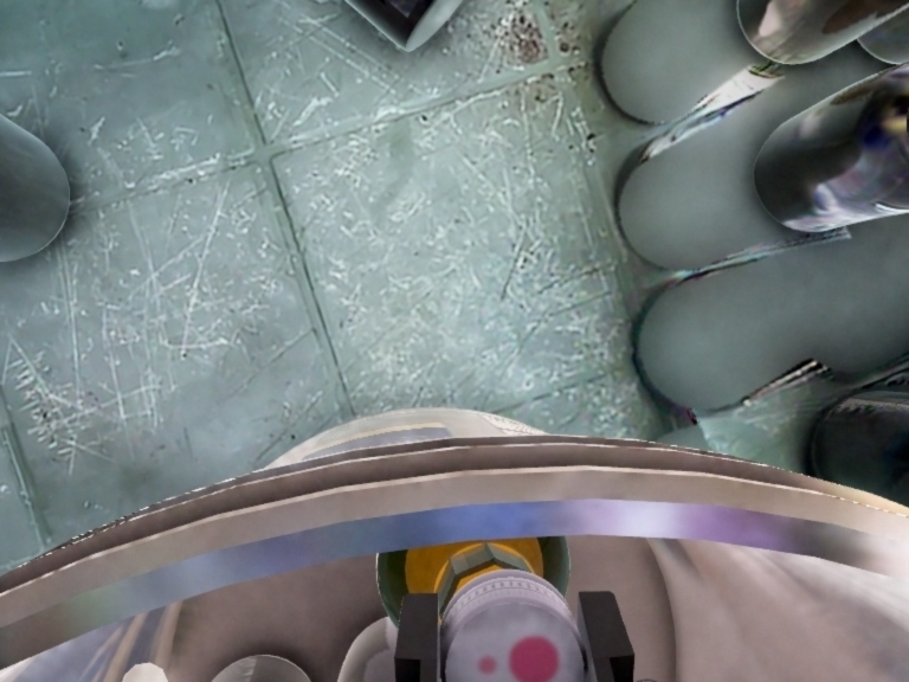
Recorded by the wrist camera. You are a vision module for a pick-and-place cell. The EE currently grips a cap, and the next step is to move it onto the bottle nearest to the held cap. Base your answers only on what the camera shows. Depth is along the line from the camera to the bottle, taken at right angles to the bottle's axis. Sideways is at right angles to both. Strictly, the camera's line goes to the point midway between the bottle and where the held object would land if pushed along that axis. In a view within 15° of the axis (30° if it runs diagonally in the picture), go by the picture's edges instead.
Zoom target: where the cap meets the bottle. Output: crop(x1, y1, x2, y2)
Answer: crop(420, 432, 670, 682)
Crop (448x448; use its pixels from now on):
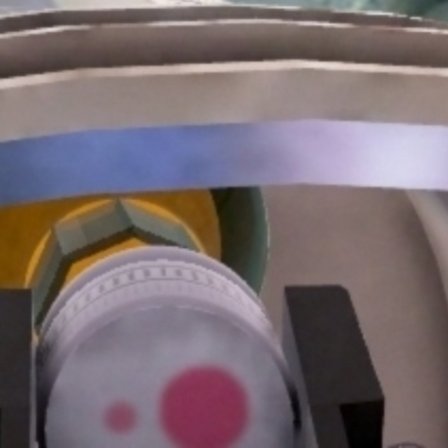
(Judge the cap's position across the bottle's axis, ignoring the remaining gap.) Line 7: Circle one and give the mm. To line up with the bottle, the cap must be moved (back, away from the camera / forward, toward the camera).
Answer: Forward, toward the camera, 5.0 mm
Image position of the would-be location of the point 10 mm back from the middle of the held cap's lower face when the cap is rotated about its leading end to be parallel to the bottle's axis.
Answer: (171, 398)
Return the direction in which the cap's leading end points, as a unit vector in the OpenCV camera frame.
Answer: [-0.01, -0.01, 1.00]
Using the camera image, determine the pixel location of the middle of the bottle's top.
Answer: (131, 325)
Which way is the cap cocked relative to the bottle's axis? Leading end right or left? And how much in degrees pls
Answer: 5 deg right
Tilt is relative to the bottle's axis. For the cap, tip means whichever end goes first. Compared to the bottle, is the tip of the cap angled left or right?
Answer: Right.
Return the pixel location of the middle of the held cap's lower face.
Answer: (157, 367)
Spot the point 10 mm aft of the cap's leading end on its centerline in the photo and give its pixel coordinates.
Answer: (163, 399)
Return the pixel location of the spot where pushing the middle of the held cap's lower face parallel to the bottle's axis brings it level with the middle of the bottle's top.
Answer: (153, 359)
